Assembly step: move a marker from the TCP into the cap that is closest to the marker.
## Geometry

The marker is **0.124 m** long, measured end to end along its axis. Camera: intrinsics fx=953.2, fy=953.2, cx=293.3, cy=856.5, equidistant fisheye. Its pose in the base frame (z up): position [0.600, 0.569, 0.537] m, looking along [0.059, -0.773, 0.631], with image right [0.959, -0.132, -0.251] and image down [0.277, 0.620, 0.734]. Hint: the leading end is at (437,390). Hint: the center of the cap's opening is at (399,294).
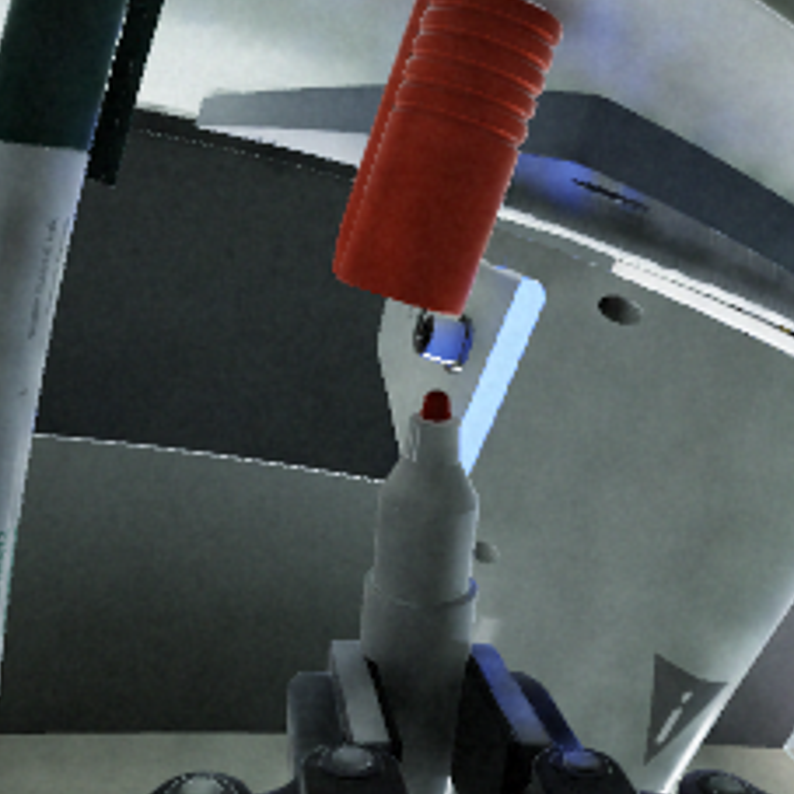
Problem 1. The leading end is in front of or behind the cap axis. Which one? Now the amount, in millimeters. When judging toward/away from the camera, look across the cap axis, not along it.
Unclear from this view: somewhere between 10 mm in front and 11 mm behind. I'd look again from closer, or from another side.
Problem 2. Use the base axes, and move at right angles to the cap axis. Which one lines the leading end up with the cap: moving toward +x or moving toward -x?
-x
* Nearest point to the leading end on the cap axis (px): (373,376)
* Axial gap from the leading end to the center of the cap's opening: 12 mm
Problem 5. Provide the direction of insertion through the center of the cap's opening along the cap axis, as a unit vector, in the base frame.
[0.00, 0.00, -1.00]
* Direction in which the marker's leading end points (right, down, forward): [0.01, -0.72, -0.69]
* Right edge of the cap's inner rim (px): (454,312)
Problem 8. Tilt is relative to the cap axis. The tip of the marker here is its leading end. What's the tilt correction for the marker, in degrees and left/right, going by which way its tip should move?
13° right
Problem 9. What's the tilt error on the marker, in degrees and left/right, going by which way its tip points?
13° left
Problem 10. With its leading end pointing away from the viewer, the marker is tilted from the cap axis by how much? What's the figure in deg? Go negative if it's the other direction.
-5
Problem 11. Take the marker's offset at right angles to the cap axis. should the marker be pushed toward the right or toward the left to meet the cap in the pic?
toward the left
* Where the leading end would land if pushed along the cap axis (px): (464,312)
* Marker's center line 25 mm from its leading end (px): (423,551)
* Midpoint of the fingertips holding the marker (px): (404,695)
